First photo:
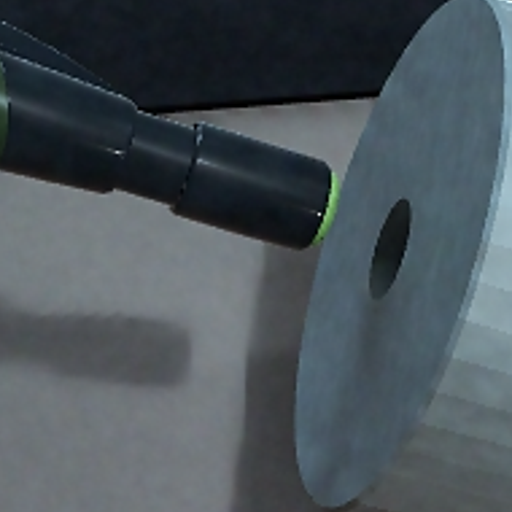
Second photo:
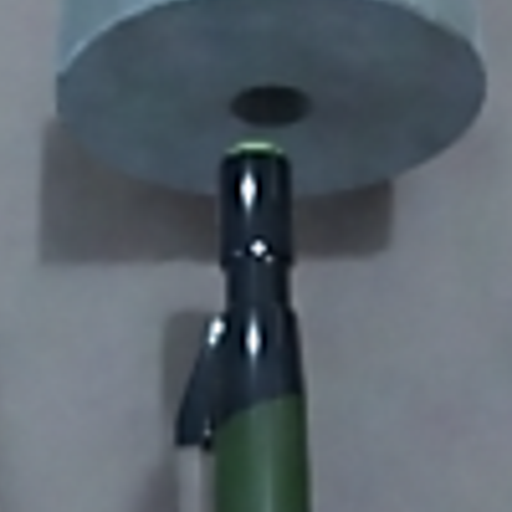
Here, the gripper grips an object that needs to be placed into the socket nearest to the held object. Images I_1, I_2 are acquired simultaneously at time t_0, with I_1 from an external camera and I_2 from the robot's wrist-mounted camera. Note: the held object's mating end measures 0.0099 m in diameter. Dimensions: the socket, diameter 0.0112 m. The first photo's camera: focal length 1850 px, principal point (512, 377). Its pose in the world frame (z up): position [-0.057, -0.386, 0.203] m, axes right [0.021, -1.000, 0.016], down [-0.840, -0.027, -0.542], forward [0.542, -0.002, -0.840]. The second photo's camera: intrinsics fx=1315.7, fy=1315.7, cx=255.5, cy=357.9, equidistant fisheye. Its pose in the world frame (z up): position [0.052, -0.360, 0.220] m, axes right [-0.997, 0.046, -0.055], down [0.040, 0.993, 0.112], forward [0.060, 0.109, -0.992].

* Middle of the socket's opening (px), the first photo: (389, 249)
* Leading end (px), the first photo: (330, 212)
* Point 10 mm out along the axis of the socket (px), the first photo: (299, 222)
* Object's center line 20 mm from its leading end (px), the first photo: (143, 155)
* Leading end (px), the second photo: (254, 153)
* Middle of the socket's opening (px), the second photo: (271, 106)
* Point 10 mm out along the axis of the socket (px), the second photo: (273, 174)
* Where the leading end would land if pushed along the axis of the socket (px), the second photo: (253, 106)
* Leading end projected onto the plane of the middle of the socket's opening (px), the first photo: (391, 230)
